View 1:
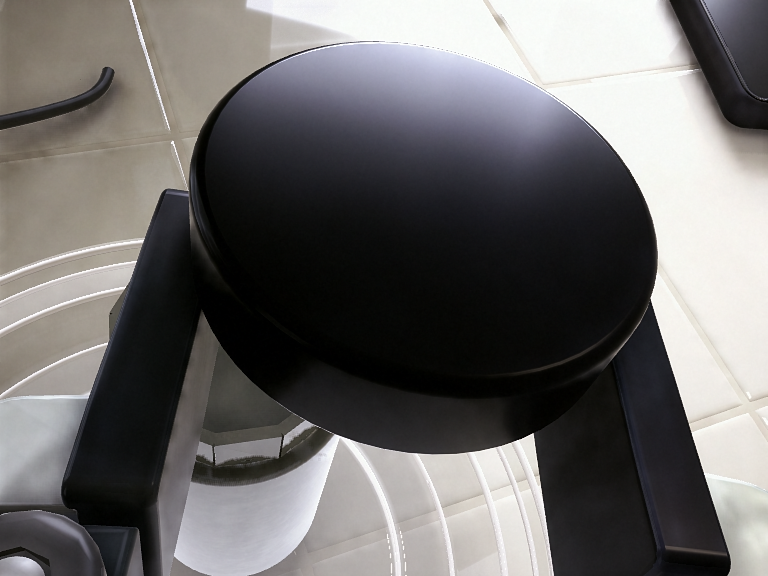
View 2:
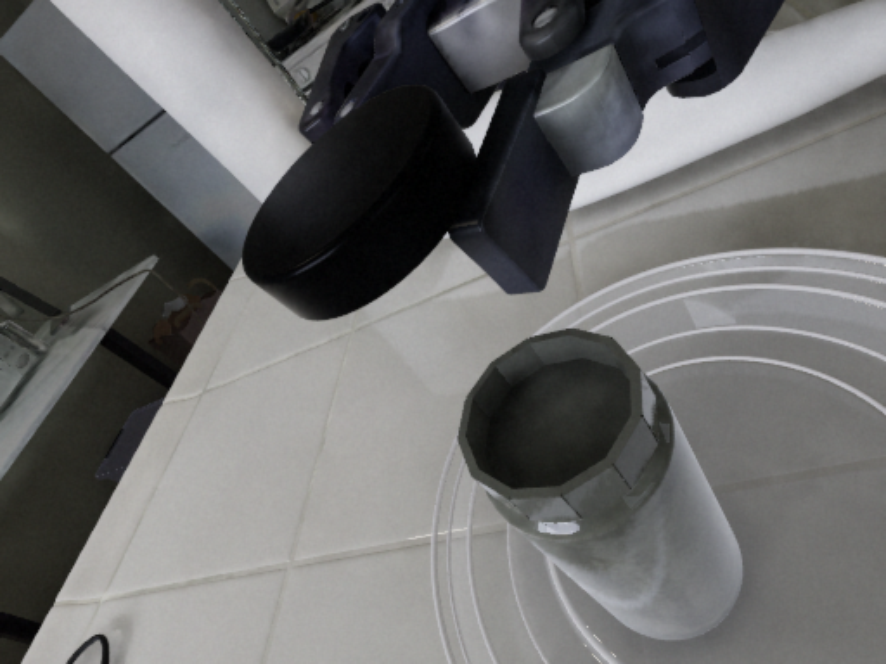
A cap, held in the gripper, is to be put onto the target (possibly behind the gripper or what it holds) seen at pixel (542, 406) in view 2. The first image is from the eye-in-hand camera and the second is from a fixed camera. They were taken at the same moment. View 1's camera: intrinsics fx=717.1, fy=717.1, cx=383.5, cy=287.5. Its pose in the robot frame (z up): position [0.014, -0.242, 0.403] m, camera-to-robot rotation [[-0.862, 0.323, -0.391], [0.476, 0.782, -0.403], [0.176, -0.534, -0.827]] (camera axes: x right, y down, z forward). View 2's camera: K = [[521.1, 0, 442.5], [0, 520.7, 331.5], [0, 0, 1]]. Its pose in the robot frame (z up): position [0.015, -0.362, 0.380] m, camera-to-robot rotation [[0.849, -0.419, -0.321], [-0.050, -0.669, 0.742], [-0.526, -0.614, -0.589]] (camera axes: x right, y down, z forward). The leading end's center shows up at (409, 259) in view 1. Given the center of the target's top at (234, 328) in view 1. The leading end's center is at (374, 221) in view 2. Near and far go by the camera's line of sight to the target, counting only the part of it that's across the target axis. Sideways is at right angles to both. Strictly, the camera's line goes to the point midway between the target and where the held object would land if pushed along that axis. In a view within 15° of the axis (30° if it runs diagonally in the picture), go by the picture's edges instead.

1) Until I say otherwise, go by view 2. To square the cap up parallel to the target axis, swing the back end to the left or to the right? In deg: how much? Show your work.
Leading end at (374, 221)
10 mm back along its center line: (337, 183)
If it were straight, that would be at (340, 179)
The difference has a component of 4.3 px to the left
At about 5.68 px/mm, that's 4.3 / 5.68 = 0.8 mm
Its back end leans asin(0.8 / 10) = 5° that way, so its leading end points to the right
Final answer: right, 5°
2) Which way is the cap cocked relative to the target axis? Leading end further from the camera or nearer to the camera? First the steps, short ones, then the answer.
If it were straight, the cap would be seen about 68° from end-on
It's seen about 65° from end-on
Its back end leans 68 - 65 = 3° nearer to the camera, so its leading end points further from the camera
Final answer: further
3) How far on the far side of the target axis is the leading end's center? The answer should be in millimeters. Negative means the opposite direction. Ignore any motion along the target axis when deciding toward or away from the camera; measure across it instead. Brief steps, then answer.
View 2: leading end at (374, 221), target at (542, 406)
View 1: leading end at (409, 259), target at (234, 328)
Let g be the gap along the axis, d the offset away from view 2's camera, and s the offset to the right in view 2
s ≈ -3.1 mm
In view 2 it looks 45.5 mm out along the axis: 0.65 g + 0.76 d + 0.02 s = 45.5
In view 1 it looks 7.3 mm out along the axis: 0.49 g - 0.64 d - 0.6 s = 7.3
Solving: g = 42.2 mm, d = 23.8 mm
Final answer: 23.8
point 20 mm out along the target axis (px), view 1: (234, 258)
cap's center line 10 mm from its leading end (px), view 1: (431, 193)
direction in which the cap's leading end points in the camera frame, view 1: [-0.19, 0.60, 0.77]
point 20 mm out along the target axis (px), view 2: (496, 345)
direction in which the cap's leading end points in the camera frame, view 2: [0.57, 0.54, 0.62]
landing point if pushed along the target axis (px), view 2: (483, 354)
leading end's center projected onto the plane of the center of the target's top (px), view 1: (353, 412)
